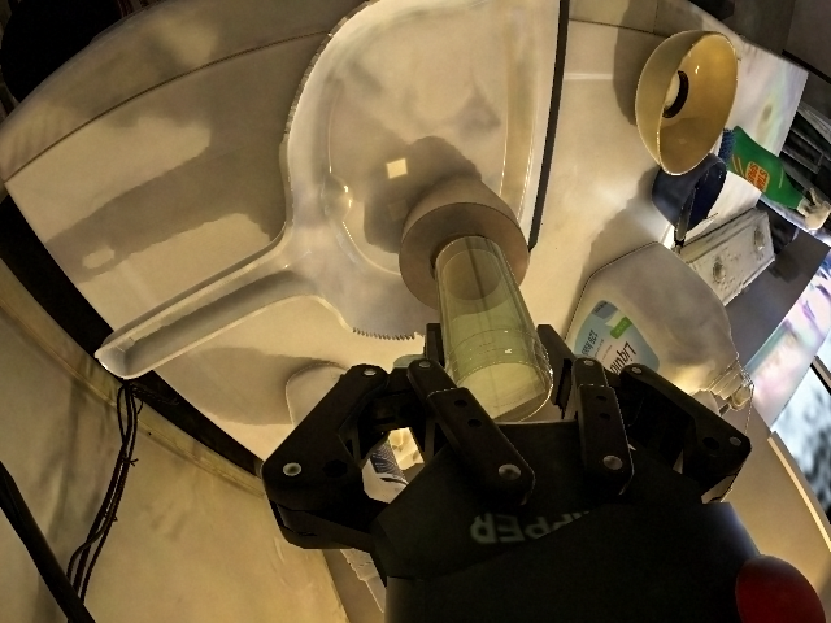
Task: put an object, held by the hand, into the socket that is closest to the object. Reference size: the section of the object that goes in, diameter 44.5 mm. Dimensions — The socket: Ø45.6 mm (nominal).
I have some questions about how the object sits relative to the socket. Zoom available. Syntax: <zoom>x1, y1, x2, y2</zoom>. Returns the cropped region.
<zoom>300, 140, 600, 440</zoom>
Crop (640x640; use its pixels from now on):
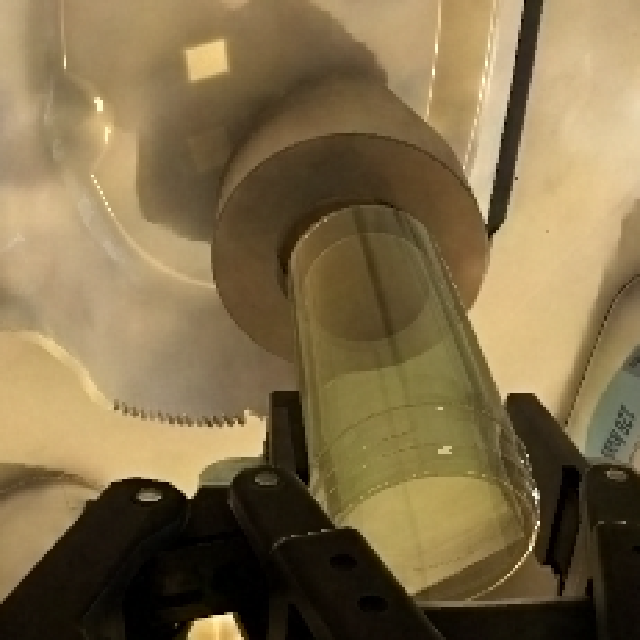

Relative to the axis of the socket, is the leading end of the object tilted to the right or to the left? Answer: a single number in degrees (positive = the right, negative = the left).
-4

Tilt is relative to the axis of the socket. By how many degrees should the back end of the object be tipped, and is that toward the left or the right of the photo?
4°, toward the left.
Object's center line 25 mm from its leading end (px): x=376, y=320
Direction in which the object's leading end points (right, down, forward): [0.00, -0.59, 0.81]
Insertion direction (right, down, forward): [0.06, -0.62, 0.78]
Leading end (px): x=364, y=272

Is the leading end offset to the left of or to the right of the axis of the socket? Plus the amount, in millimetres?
3.6 mm right

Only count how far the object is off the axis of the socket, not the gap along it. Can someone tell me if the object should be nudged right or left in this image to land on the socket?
It should be nudged left.
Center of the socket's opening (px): x=350, y=264
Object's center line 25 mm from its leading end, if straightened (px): x=370, y=323
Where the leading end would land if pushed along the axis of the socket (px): x=362, y=256

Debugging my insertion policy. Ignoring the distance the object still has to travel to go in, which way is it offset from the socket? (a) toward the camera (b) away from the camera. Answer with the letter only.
a

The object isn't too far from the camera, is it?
No, it isn't.
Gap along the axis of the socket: 9.4 mm

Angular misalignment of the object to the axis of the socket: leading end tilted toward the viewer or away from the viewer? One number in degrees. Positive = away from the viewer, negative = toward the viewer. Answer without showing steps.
1
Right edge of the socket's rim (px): x=427, y=256
